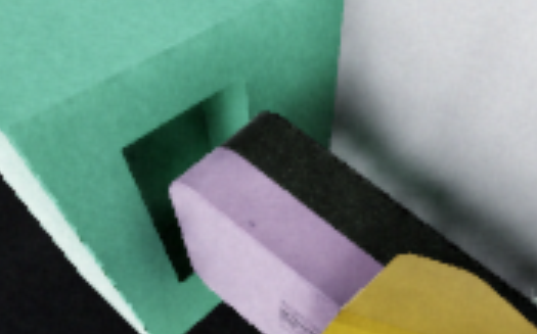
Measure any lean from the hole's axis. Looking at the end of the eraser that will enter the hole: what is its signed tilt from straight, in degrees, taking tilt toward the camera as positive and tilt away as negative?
6°
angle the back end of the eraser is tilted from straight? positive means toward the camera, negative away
-6°
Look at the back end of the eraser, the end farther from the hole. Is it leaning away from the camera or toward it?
Away
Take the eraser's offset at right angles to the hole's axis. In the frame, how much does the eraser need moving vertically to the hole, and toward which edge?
1.6 mm, toward the bottom edge
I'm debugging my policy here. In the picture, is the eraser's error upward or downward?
Upward
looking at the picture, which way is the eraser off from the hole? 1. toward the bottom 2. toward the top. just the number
2
